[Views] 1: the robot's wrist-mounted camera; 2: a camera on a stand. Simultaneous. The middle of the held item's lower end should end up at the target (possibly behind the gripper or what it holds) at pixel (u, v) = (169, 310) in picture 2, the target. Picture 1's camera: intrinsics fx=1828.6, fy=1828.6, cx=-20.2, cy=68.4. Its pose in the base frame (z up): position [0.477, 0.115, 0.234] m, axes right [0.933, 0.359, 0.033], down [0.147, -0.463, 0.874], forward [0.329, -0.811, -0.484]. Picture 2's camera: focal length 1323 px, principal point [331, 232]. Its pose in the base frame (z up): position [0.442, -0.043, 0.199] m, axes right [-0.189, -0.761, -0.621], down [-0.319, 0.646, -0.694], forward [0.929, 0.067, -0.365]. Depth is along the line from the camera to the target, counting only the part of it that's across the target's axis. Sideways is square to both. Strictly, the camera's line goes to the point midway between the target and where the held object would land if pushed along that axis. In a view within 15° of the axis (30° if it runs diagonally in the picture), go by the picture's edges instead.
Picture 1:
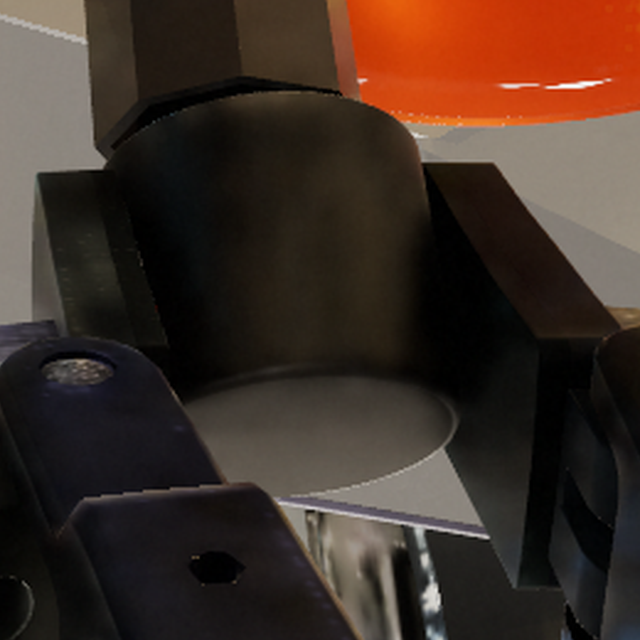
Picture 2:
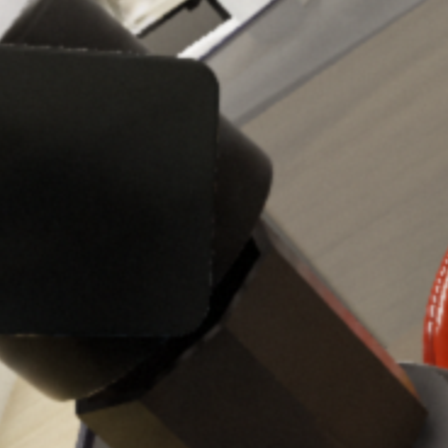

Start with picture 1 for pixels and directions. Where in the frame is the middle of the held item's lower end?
[256, 176]
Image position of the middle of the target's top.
[230, 142]
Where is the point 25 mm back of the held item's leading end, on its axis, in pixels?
[289, 427]
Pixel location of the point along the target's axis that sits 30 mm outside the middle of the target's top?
[265, 455]
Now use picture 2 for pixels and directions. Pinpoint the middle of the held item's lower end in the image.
[157, 272]
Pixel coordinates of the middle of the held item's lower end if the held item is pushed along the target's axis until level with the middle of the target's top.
[175, 291]
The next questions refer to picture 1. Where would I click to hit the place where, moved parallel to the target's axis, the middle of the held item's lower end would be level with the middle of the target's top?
[253, 151]
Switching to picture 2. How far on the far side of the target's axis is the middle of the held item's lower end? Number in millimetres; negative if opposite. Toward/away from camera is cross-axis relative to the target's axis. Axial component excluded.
3
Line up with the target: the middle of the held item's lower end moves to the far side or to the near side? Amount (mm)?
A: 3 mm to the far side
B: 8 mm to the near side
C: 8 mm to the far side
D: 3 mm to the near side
D
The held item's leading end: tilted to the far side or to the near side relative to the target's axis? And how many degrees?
Far side, 1 deg
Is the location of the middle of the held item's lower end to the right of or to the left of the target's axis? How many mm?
Right, 2 mm
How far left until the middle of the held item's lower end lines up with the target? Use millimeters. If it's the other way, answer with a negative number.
2
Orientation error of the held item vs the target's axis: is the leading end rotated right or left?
Right
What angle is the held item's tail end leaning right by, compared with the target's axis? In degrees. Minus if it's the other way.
-4
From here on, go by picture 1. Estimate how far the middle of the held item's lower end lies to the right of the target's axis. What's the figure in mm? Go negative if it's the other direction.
2
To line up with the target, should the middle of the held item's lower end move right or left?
Left
